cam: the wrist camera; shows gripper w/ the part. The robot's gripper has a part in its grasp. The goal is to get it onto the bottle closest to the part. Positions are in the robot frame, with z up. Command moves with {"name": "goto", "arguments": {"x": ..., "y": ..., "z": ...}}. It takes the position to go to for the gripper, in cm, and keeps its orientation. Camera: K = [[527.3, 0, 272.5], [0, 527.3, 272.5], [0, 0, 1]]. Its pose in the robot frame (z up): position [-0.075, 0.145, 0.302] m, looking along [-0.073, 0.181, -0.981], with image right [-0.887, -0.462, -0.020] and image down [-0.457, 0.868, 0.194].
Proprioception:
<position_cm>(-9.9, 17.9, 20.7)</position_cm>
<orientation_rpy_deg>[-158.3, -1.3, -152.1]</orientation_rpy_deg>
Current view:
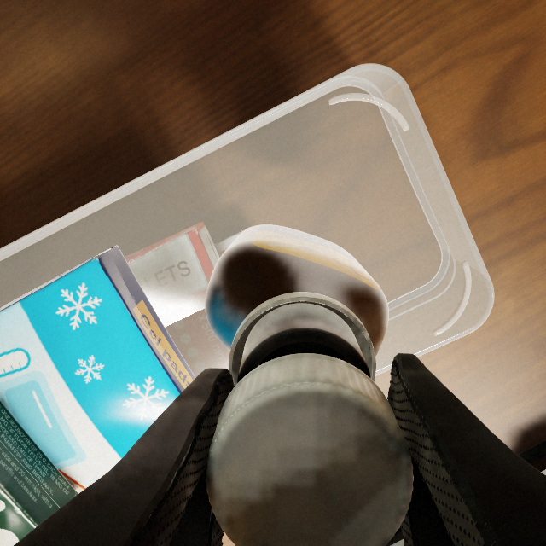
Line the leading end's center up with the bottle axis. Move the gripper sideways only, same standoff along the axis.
{"name": "goto", "arguments": {"x": -9.7, "y": 17.4, "z": 20.7}}
